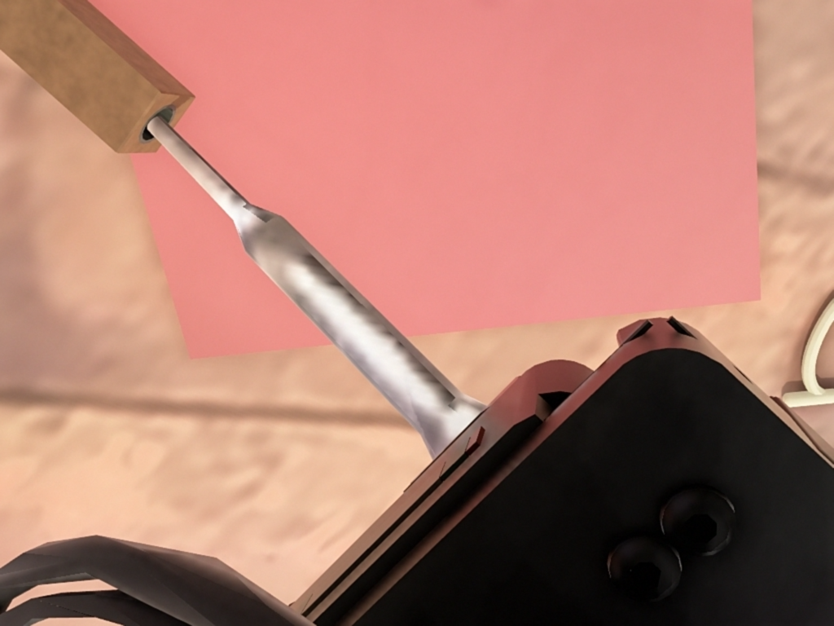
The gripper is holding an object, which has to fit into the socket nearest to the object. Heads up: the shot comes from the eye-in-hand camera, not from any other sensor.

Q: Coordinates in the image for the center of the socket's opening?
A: (157, 124)
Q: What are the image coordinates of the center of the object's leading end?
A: (154, 123)
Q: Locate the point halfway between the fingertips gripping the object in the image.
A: (551, 506)
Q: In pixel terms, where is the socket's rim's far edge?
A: (163, 129)
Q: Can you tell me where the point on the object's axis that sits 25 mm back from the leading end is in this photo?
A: (232, 202)
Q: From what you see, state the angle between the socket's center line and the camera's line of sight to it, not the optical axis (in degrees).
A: 69.0
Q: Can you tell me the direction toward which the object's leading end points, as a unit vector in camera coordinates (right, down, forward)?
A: [-0.70, -0.70, 0.13]
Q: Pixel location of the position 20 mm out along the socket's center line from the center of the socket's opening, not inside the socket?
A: (225, 184)
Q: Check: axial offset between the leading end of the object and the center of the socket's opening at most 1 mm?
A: yes
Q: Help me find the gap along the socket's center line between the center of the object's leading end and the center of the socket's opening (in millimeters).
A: 0
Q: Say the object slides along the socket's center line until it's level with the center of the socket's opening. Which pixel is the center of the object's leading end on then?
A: (153, 122)
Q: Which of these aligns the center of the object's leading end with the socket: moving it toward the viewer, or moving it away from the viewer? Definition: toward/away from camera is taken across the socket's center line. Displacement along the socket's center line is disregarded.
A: away
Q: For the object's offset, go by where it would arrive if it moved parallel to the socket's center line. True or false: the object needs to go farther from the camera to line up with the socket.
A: True
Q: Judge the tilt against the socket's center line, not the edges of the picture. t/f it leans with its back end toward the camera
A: true
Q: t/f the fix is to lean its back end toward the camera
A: false
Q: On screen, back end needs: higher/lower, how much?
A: Higher, 3.6°
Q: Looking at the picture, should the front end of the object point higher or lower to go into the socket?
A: lower
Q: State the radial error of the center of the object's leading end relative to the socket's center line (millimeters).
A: 3
